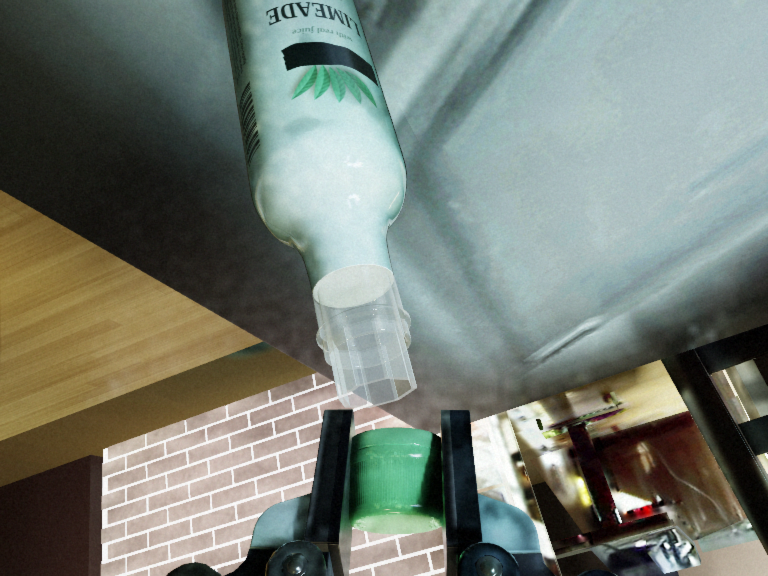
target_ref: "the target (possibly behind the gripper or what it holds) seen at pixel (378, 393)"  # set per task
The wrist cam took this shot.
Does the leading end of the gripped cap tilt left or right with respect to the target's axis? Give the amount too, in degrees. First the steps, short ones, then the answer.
Leading end at (396, 444)
10 mm back along its center line: (396, 483)
If it were straight, that would be at (405, 483)
The difference has a component of 8.7 px left
At about 4.02 px/mm, that's 8.7 / 4.02 = 2.2 mm
Its tail end leans asin(2.2 / 10) = 13° that way, so its leading end points right
Answer: Right, 13°

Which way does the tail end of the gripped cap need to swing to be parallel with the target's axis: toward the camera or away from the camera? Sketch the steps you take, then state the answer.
If it were straight, the gripped cap would be seen about 76° from end-on
It's seen about 71° from end-on
Its tail end leans 76 - 71 = 5° toward the camera, so its leading end points away from the camera
Answer: Away

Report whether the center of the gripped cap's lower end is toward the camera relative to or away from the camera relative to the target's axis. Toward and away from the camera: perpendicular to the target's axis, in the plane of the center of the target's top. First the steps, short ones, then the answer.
Leading end at (396, 444), target at (378, 393)
Gap along the axis ≈ 11.3 mm
Pushed straight on, it lands at (386, 402)
Its miss has a component of 11.4 px away from the camera
Scale that way ≈ 1.24 px/mm
Offset = 11.4 / 1.24 = 9.2 mm
Answer: Away
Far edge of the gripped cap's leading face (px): (398, 459)
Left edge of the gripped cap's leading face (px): (347, 445)
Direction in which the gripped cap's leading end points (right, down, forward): [0.00, -0.83, 0.55]
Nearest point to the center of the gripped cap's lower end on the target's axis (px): (388, 436)
